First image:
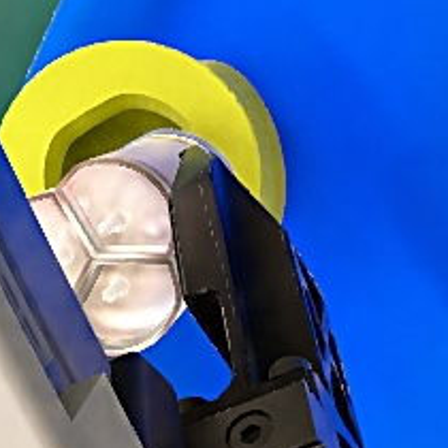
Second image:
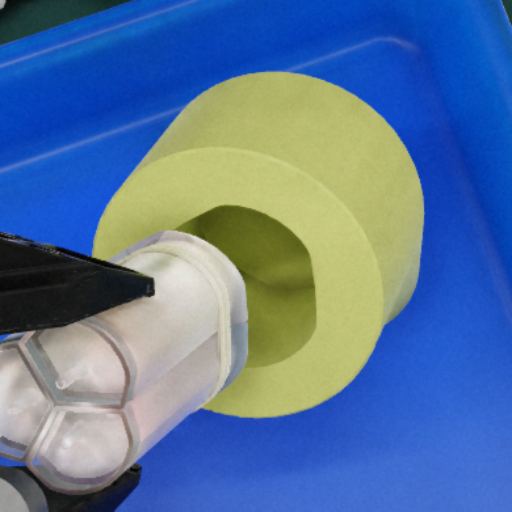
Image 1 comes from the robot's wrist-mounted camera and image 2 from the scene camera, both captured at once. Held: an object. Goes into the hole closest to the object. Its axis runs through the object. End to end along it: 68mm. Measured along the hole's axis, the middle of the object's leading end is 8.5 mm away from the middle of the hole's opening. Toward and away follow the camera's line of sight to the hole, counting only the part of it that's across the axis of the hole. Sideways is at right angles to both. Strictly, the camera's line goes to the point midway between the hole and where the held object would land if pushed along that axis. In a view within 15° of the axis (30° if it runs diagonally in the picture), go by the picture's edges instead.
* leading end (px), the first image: (163, 211)
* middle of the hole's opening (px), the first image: (125, 174)
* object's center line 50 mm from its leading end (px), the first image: (112, 245)
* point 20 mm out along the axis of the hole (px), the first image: (120, 171)
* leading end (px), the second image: (169, 317)
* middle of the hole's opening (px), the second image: (234, 287)
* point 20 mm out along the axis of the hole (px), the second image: (208, 330)
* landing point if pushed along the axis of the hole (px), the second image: (181, 299)
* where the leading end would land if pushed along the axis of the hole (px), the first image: (163, 211)
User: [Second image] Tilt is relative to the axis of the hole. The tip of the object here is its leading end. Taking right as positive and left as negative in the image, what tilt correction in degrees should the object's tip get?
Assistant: -8°
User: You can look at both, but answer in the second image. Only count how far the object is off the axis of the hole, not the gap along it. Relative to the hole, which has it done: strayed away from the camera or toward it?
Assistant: away
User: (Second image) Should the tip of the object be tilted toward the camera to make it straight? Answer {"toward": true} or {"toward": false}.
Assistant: {"toward": true}
